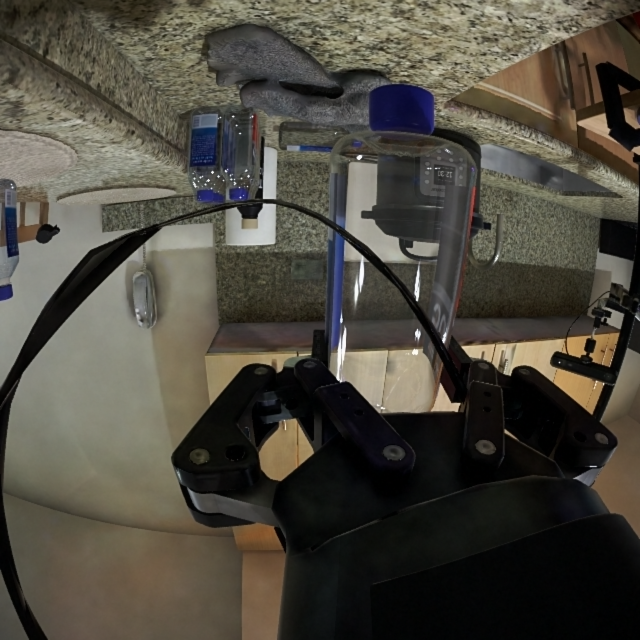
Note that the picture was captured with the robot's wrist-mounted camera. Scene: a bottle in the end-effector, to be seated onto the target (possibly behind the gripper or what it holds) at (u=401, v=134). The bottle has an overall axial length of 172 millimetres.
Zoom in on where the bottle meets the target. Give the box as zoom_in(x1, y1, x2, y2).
zoom_in(240, 40, 540, 340)
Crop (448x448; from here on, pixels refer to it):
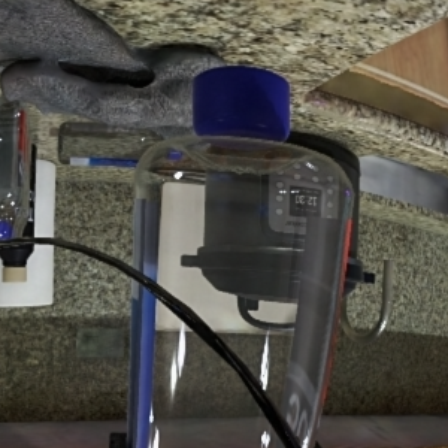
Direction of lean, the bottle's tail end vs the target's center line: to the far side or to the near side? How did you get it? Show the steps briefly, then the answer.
If it were straight, the bottle would be seen about 74° from end-on
It's seen about 82° from end-on
Its tail end leans 82 - 74 = 8° to the far side, so its leading end points to the near side
=> far side
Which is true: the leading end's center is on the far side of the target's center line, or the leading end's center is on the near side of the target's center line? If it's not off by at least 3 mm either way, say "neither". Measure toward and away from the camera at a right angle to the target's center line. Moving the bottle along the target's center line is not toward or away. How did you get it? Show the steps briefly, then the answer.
Leading end at (242, 148), target at (241, 140)
Gap along the axis ≈ 5.2 mm
Pushed straight on, it lands at (242, 133)
Its miss has a component of 7.7 px to the near side
Scale that way ≈ 0.92 px/mm
Offset = 7.7 / 0.92 = 8.4 mm
=> near side
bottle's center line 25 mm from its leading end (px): (238, 229)
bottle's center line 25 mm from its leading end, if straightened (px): (240, 228)
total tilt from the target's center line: 8°
